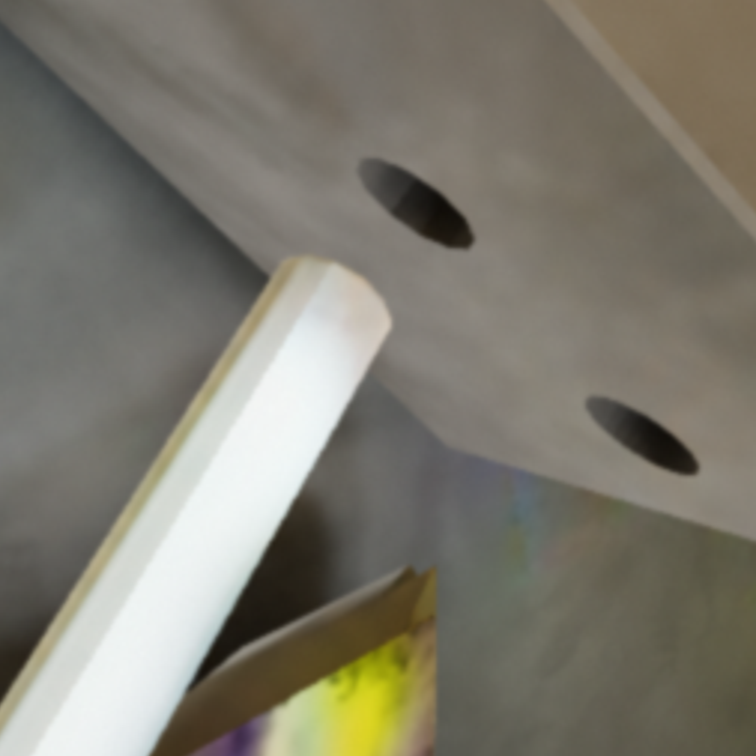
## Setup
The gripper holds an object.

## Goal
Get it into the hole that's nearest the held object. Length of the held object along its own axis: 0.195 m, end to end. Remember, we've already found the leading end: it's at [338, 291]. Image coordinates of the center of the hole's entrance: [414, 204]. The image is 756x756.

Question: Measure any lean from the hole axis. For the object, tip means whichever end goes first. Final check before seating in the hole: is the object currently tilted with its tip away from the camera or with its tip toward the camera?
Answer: It is tilted with its tip 13° away from the camera.

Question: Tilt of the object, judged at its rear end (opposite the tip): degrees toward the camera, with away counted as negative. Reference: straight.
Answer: 13°

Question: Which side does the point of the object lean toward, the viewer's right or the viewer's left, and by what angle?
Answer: The viewer's left, 5°

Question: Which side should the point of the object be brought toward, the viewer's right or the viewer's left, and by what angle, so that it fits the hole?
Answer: The viewer's right, 5°

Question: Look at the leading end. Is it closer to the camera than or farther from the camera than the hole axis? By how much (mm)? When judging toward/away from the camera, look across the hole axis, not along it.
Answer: farther, 3.2 mm

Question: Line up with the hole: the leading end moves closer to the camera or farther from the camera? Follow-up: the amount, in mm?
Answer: closer, 3.2 mm

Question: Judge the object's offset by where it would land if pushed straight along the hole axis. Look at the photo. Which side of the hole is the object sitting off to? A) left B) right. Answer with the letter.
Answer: A

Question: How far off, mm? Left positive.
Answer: 0.6 mm

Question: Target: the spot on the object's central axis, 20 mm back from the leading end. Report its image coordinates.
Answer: [172, 568]

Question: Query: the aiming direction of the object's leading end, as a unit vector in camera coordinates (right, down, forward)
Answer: [0.48, -0.69, 0.54]

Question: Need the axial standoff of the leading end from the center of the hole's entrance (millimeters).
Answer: 6.5 mm

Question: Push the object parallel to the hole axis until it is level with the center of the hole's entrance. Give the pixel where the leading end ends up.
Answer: [396, 211]
